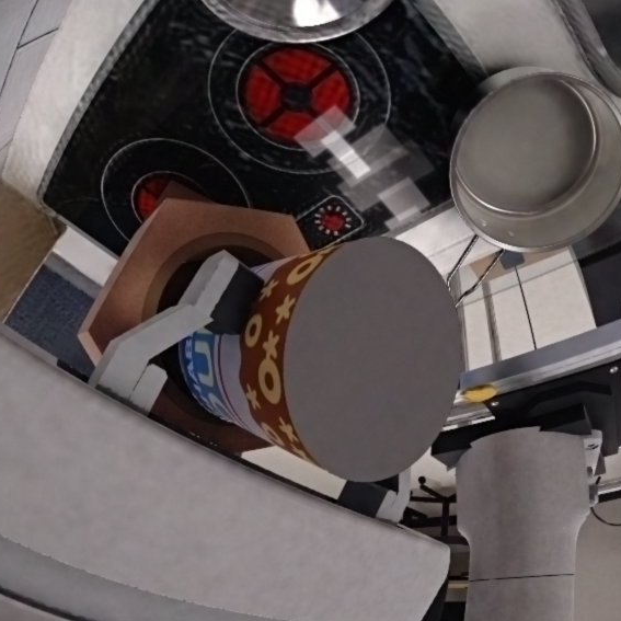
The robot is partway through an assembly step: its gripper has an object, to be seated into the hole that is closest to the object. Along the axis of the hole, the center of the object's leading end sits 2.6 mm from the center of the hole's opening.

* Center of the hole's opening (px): (237, 328)
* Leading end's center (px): (253, 346)
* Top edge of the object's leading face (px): (252, 268)
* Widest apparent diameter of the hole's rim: 167 px
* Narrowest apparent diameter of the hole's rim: 149 px
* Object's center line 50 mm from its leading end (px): (323, 354)
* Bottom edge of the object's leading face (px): (256, 422)
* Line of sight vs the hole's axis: 27 degrees
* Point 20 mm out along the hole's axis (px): (261, 325)
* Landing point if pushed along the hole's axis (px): (250, 346)
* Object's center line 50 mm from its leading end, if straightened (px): (331, 346)

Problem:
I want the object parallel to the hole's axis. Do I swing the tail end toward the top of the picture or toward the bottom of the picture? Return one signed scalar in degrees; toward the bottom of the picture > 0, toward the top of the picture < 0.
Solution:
-3

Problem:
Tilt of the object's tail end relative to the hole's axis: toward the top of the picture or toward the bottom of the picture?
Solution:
Down

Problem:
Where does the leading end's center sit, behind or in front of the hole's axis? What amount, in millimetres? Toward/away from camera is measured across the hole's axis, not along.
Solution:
Behind, 6.1 mm

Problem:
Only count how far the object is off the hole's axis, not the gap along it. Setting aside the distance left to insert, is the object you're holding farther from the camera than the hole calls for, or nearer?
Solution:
Farther

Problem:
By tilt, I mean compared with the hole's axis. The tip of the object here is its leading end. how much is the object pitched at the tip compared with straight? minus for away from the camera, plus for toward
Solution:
-3°

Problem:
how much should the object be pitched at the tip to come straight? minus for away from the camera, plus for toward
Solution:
+3°
